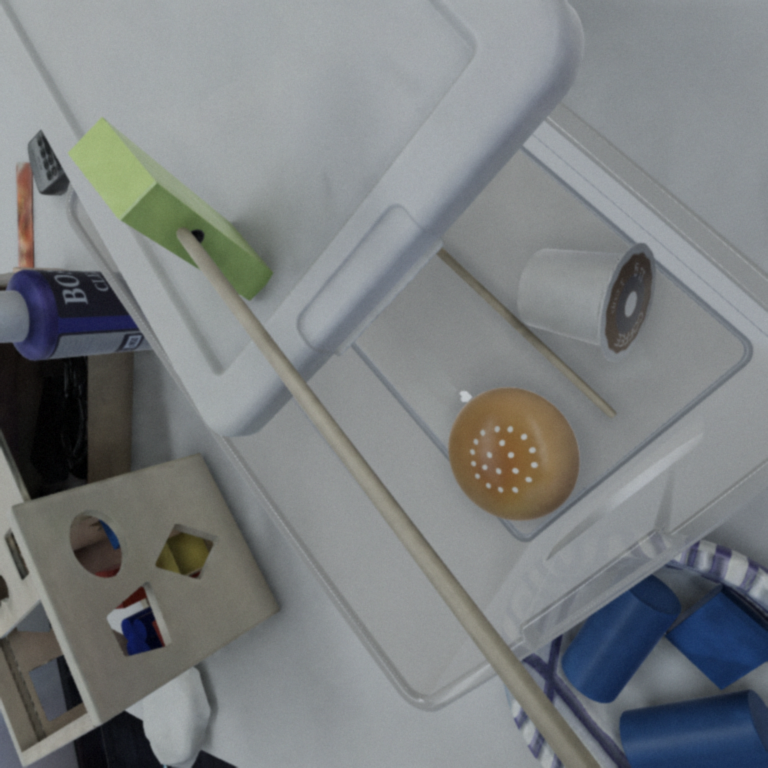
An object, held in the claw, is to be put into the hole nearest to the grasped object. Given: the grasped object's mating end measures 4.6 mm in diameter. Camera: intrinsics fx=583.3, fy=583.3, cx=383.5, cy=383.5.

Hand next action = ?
Shift the object 2 mm to the right and 8 mm further from the camera. Then guide it straight in.

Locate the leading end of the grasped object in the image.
(181, 231)

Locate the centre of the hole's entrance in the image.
(194, 238)

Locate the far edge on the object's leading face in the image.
(184, 235)

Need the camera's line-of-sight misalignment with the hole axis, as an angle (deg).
49

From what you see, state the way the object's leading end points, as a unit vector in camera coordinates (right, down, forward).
[-0.59, -0.72, 0.36]

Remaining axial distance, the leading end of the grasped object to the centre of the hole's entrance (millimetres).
2 mm

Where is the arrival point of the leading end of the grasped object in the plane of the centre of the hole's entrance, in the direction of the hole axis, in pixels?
(178, 228)

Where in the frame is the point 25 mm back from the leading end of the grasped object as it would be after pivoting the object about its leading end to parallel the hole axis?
(224, 284)
